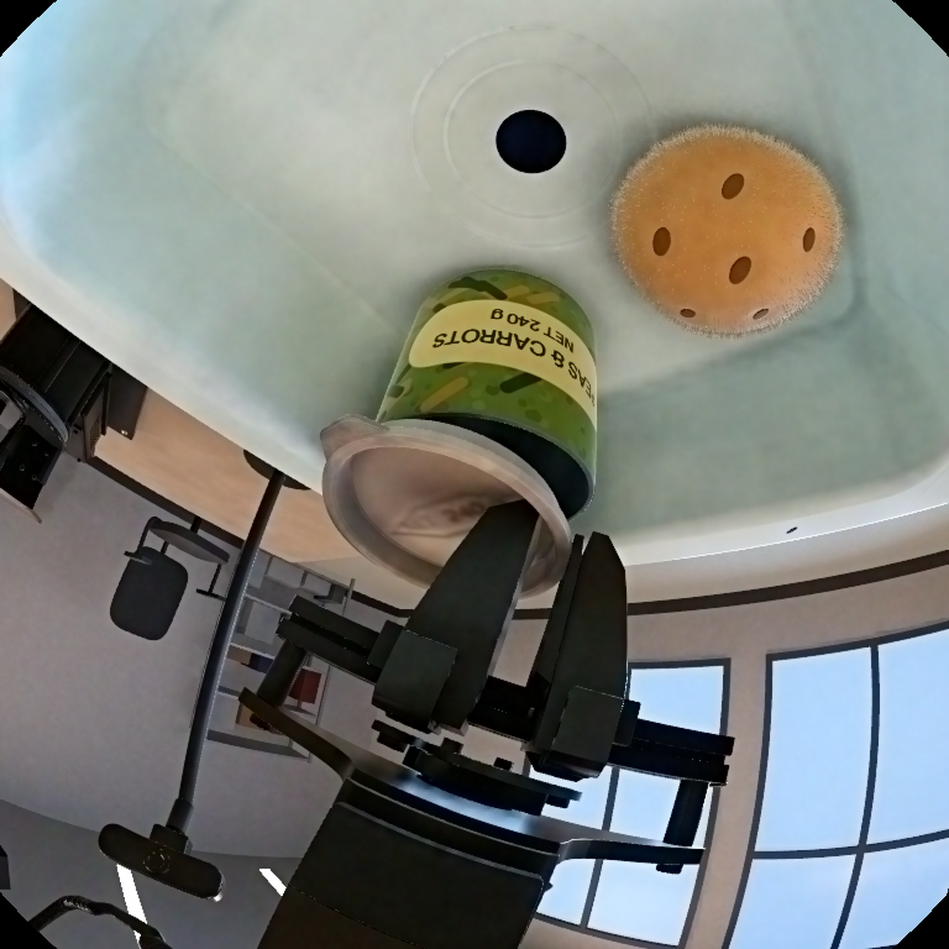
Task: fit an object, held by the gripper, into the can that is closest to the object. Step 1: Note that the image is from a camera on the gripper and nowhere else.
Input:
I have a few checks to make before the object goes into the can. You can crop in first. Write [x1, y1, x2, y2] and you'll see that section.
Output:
[160, 240, 670, 750]
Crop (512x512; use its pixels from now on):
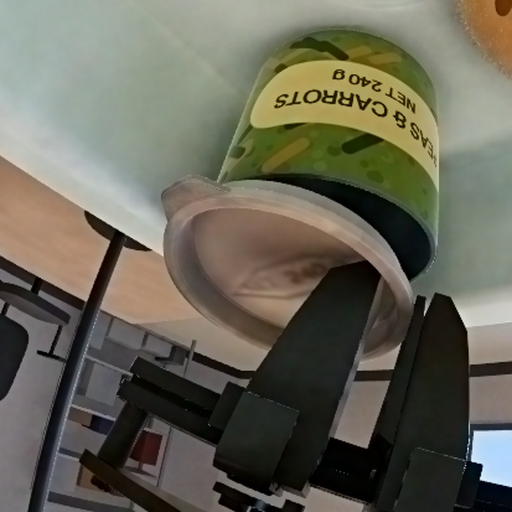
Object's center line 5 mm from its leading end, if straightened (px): (287, 287)

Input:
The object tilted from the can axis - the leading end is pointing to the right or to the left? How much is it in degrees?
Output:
Right, 7°

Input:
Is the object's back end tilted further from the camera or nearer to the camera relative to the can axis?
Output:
Nearer

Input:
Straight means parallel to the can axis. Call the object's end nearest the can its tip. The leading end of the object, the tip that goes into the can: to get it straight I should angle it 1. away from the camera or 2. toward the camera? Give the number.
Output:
2
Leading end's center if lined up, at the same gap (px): (313, 278)
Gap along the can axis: 9.5 mm
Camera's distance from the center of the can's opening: 11.8 cm
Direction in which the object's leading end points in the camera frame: [0.26, -0.71, 0.65]
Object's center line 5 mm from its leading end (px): (285, 284)
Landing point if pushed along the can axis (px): (298, 237)

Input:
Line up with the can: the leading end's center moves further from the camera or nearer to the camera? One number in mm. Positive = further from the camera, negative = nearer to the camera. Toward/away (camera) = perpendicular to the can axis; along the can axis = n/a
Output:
2.7

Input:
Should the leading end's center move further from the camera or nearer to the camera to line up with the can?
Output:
Further
